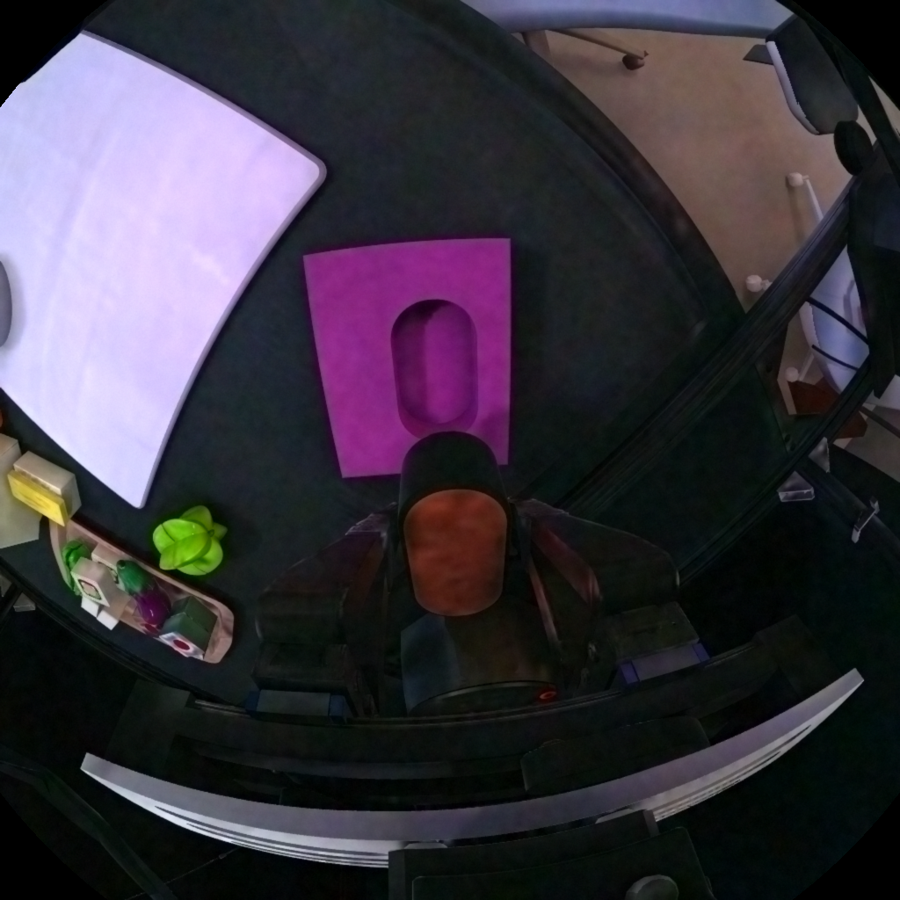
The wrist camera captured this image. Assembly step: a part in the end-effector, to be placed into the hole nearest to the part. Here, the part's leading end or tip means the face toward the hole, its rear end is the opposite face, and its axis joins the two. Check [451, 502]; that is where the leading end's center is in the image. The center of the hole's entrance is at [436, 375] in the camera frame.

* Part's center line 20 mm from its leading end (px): [454, 536]
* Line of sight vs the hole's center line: 20°
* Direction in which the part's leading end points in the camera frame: [-0.06, -0.52, 0.85]
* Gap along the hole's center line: 43.0 mm
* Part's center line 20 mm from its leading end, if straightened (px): [455, 536]
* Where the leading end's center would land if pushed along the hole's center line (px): [444, 449]
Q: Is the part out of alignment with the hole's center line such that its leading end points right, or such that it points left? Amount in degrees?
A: 1° right
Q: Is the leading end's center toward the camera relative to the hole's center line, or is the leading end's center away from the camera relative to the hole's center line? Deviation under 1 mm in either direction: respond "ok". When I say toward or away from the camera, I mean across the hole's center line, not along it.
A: Away
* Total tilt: 1°
